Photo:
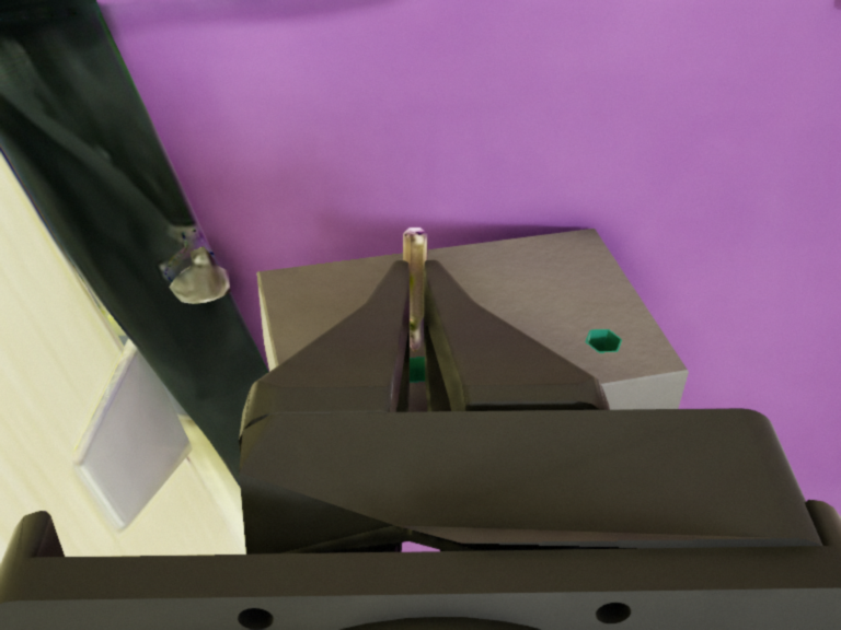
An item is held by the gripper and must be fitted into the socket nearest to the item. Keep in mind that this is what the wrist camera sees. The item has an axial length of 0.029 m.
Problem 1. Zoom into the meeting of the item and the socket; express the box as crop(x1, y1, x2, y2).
crop(330, 190, 520, 380)
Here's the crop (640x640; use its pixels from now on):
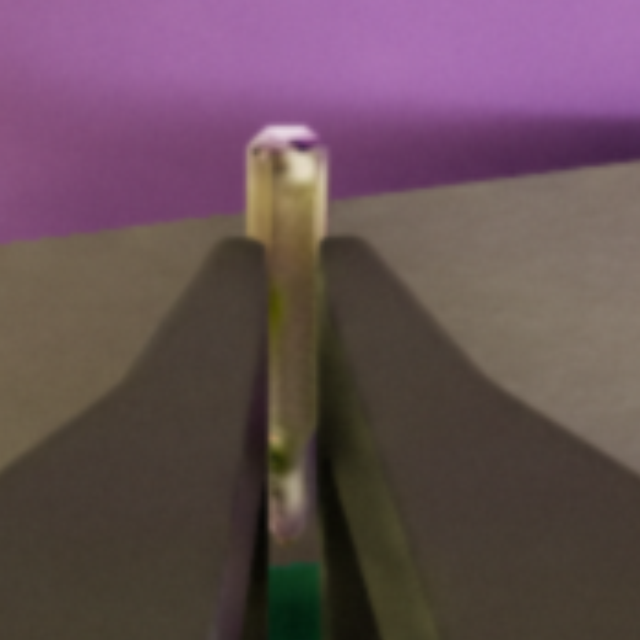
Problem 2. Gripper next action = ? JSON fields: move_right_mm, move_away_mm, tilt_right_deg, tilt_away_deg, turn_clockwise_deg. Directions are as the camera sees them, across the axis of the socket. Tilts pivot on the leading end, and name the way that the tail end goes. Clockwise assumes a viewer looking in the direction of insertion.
{"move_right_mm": 0.6, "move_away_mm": -2.0, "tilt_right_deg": 1, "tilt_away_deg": -7, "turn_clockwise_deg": 0}
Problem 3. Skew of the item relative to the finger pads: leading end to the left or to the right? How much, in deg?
0°
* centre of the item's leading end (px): [287, 540]
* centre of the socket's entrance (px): [293, 606]
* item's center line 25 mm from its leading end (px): [288, 203]
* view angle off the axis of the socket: 46°
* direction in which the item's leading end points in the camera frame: [-0.01, 0.84, 0.55]
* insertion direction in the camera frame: [-0.03, 0.76, 0.65]
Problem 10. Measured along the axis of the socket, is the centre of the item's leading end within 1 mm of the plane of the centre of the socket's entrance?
no
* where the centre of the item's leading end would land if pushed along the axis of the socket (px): [285, 584]
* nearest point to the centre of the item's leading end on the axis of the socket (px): [295, 562]
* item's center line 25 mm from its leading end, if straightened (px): [297, 233]
